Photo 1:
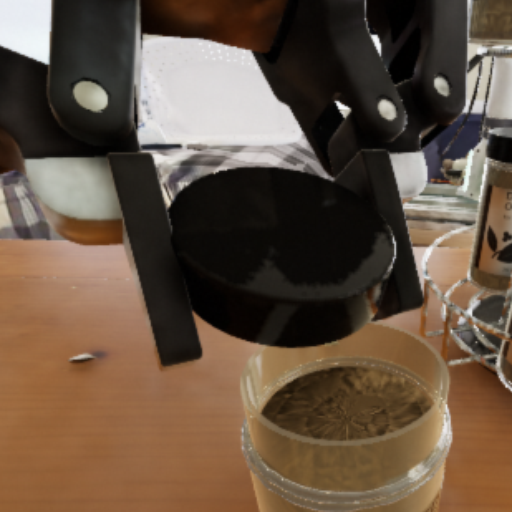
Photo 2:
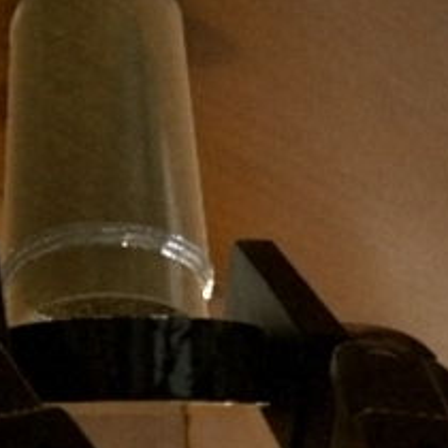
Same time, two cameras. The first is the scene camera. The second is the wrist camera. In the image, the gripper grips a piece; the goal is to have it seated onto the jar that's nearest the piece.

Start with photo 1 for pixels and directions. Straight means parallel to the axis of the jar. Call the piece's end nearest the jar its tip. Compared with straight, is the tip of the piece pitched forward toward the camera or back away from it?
The tip is pitched back away from the camera.

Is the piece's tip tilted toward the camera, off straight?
No.

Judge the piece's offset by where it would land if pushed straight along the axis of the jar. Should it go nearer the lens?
Yes

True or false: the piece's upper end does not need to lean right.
true

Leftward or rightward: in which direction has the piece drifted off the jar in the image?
Leftward

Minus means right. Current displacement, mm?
11 mm
